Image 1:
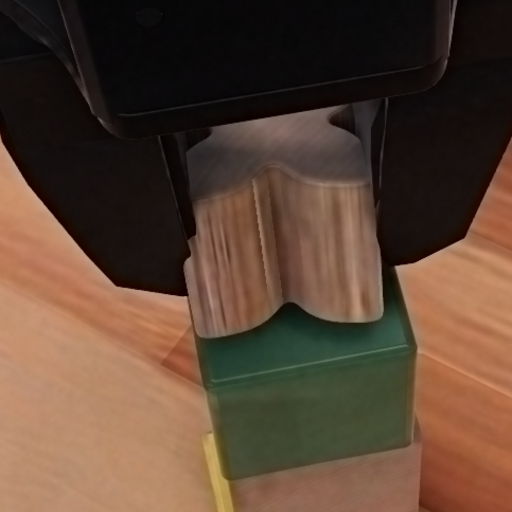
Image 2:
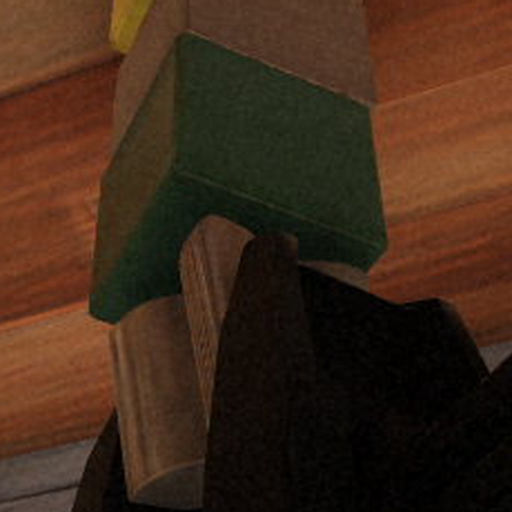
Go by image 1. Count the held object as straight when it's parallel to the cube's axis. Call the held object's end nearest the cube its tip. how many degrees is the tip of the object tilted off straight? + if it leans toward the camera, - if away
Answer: +9.8°
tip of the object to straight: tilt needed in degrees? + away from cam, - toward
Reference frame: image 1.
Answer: +9.8°
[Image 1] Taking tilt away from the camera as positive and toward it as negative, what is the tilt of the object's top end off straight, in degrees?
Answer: +9.8°
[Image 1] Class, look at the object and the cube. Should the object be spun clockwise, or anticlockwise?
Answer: anticlockwise
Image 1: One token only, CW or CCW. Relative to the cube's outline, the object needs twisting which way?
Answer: CCW
